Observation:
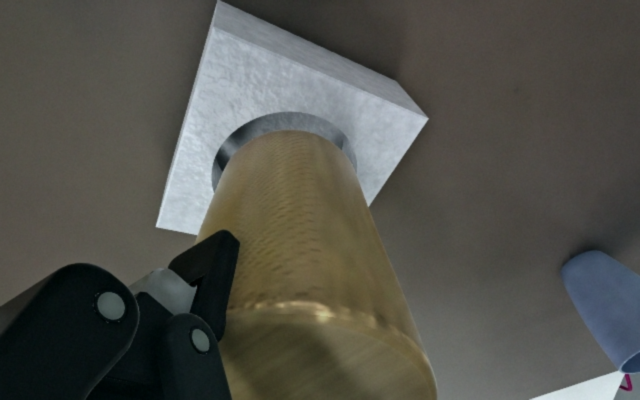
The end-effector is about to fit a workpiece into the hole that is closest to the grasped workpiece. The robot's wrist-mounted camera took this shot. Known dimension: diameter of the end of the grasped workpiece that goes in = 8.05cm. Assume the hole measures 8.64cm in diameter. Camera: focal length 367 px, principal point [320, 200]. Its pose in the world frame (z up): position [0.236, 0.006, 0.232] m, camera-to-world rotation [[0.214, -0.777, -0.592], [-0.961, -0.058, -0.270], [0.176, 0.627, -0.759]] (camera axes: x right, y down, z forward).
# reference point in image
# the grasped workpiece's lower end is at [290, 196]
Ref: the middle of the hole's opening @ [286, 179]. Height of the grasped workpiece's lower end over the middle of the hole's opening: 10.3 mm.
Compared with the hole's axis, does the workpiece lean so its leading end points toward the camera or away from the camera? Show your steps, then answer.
Leading end at [290, 196]
50 mm back along its center line: [290, 246]
If it were straight, that would be at [302, 261]
The difference has a component of 14.6 px toward the camera
At about 1.45 px/mm, that's 14.6 / 1.45 = 10.1 mm
Its back end leans asin(10.1 / 50) = 12° that way, so its leading end points away from the camera
Answer: Away
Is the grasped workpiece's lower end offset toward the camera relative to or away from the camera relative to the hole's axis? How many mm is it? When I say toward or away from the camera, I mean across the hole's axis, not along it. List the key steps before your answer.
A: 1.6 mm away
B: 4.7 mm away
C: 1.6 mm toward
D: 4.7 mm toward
Leading end at [290, 196], hole at [286, 179]
Gap along the axis ≈ 10.3 mm
Pushed straight in, it lands at [288, 185]
Its miss has a component of 6.3 px away from the camera
Scale that way ≈ 1.35 px/mm
Offset = 6.3 / 1.35 = 4.7 mm
Answer: B
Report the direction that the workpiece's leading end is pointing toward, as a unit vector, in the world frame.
[-0.17, -0.14, -0.98]
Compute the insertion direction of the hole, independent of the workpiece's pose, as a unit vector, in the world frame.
[0.00, 0.00, -1.00]
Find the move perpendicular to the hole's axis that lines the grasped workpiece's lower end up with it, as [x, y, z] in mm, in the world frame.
[4.4, 1.7, 0.0]
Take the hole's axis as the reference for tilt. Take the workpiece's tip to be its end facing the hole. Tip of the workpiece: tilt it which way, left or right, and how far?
5° to the left
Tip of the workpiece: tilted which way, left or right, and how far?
5° to the right
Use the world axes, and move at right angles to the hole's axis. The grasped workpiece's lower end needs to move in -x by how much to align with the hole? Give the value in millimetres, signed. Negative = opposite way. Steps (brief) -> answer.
Move right ≈ -0.3 mm, along [0.30, -0.95, 0.00]
Move away from the camera ≈ -4.7 mm, along [-0.95, -0.30, 0.00]
x: -0.3 × 0.3 + -4.7 × -0.95 = 4.4 mm
Answer: -4.4
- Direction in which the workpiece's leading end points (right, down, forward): [-0.07, -0.47, 0.88]
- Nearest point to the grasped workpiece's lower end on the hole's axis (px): [288, 189]
